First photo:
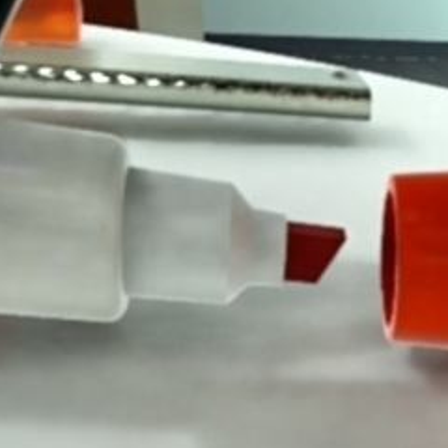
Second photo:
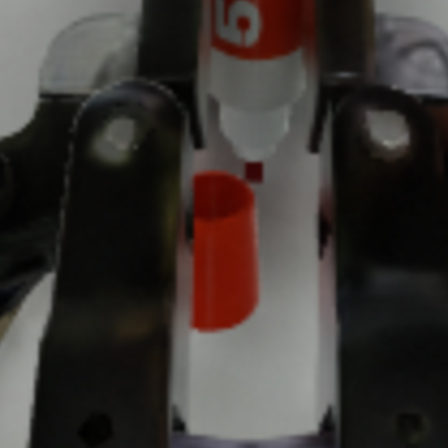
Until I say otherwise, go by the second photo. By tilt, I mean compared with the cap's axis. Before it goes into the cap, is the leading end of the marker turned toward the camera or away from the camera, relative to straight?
away
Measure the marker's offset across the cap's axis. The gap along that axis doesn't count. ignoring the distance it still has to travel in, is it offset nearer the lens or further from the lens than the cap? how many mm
further from the lens, 1.5 mm
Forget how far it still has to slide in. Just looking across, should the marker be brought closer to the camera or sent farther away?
closer
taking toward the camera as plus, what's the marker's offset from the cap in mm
-1.5 mm
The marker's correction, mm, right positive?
-7.1 mm
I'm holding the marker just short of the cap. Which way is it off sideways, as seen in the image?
Right.
